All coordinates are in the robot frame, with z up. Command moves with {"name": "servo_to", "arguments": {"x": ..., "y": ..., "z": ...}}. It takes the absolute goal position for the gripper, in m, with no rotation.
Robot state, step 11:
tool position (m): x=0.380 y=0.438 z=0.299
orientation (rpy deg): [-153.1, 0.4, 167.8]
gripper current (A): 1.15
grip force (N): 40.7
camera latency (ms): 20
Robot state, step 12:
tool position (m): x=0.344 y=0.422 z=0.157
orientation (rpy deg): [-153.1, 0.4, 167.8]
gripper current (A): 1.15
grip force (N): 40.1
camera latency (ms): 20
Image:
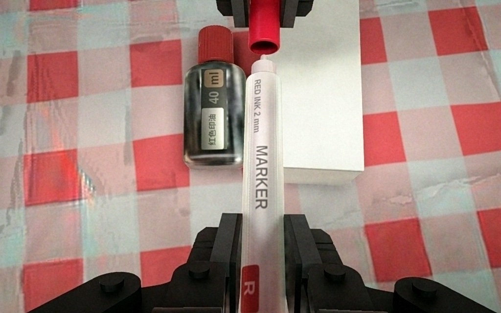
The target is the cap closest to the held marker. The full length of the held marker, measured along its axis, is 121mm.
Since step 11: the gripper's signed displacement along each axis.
x=-0.036 y=-0.016 z=-0.142
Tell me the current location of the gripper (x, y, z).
x=0.344 y=0.422 z=0.157
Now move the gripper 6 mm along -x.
{"name": "servo_to", "arguments": {"x": 0.338, "y": 0.422, "z": 0.157}}
